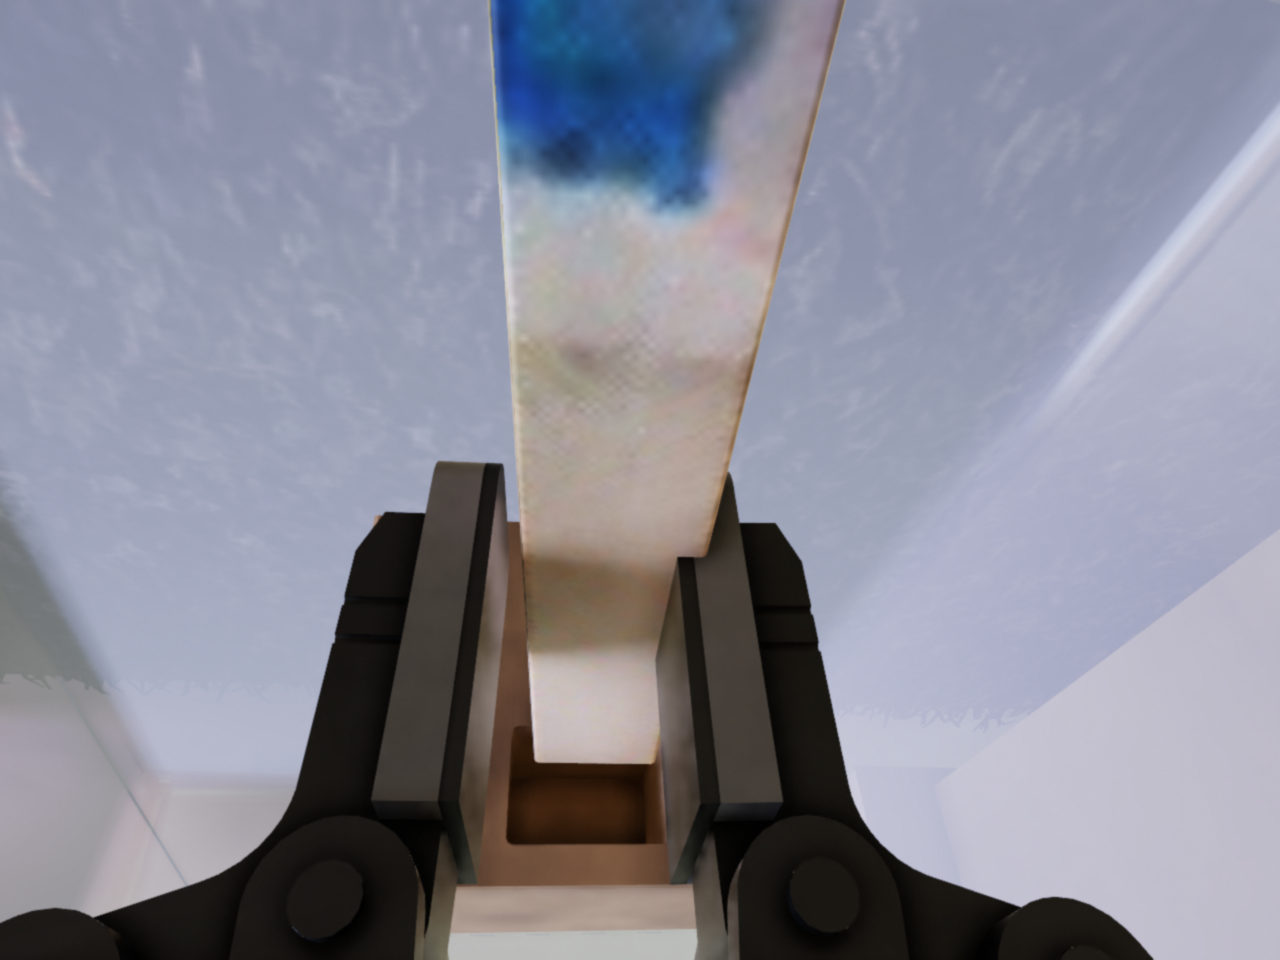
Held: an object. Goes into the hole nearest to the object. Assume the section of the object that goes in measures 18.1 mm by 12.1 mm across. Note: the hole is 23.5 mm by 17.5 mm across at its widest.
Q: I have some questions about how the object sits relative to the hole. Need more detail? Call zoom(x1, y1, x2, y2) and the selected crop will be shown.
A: zoom(250, 340, 820, 910)
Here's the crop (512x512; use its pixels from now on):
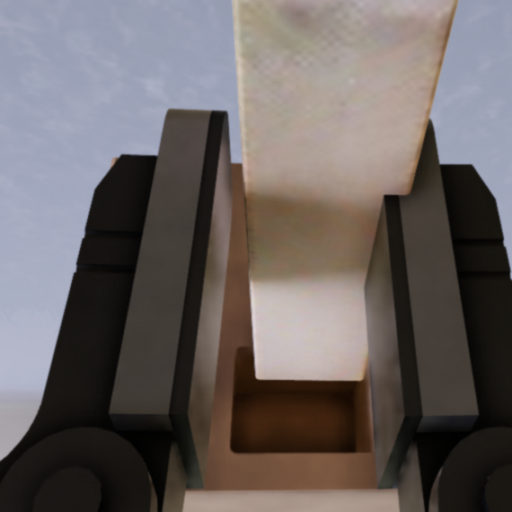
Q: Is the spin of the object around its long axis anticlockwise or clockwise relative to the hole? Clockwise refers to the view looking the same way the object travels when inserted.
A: Clockwise
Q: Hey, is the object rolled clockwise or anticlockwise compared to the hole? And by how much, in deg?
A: Clockwise, 1.5 degrees
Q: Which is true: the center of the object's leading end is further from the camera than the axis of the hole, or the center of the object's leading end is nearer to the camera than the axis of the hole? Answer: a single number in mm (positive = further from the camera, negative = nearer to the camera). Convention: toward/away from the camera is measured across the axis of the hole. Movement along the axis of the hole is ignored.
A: 8.0
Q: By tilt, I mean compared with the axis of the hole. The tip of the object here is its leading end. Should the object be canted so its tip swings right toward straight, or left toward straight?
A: Left
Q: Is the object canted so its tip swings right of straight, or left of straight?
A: Right
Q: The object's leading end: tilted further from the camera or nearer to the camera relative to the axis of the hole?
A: Further
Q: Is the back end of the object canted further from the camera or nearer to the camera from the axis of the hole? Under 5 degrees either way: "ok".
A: ok
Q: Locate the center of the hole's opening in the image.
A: [304, 397]
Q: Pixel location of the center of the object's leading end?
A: [310, 346]
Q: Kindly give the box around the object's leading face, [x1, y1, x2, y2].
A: [255, 312, 363, 382]
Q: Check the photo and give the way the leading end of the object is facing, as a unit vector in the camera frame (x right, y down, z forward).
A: [-0.08, 0.62, 0.78]
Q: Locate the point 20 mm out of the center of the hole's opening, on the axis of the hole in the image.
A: [316, 347]
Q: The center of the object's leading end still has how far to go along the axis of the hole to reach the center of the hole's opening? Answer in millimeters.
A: 2.0 mm
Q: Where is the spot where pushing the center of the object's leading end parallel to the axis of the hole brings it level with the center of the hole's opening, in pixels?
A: [309, 351]
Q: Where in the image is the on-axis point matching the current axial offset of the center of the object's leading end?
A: [305, 393]
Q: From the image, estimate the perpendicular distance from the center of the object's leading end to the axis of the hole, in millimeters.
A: 8.0 mm
